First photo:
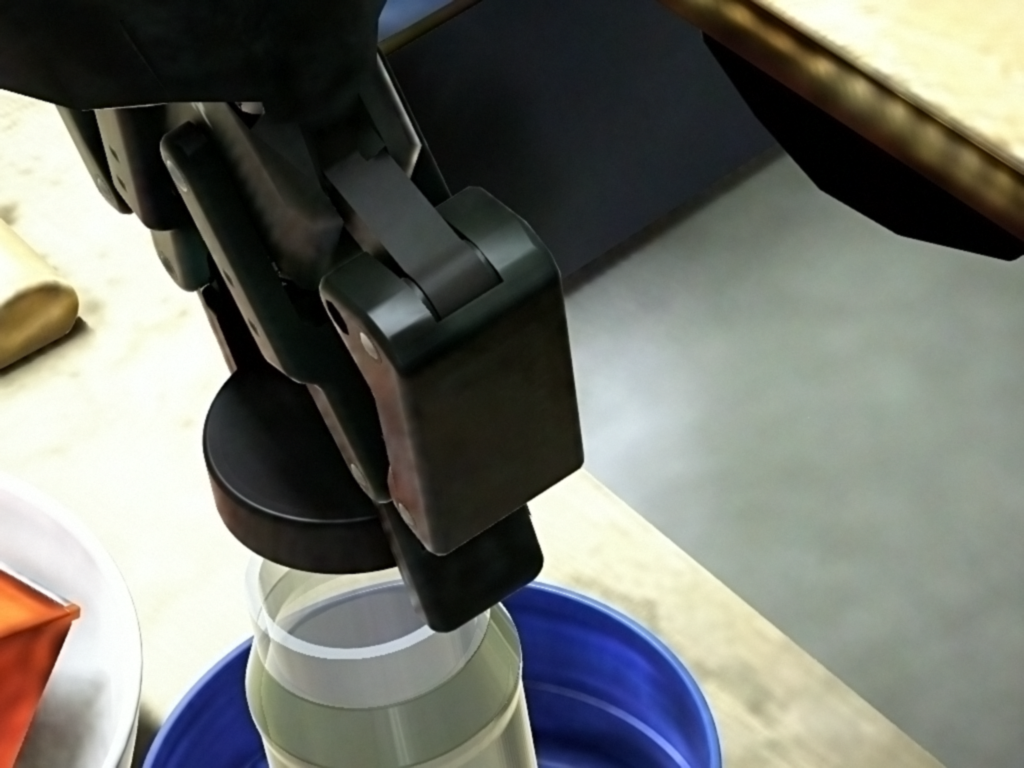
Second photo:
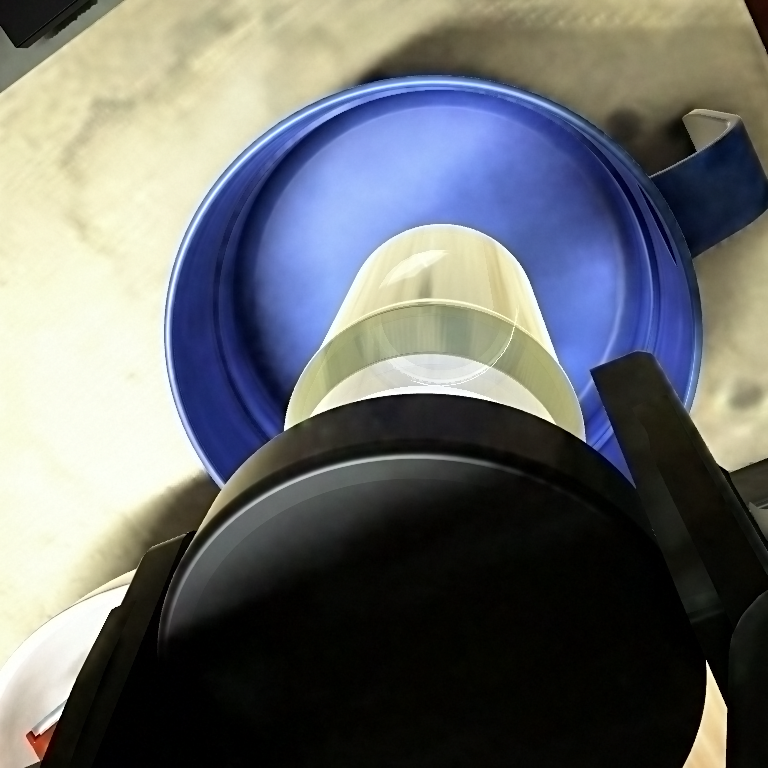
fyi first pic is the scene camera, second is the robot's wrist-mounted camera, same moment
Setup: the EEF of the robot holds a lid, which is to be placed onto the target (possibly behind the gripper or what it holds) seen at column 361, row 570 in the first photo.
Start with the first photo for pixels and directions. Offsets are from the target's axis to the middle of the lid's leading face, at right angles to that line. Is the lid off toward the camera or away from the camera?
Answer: toward the camera

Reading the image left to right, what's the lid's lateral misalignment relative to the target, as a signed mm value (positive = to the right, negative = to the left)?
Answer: +3.9 mm
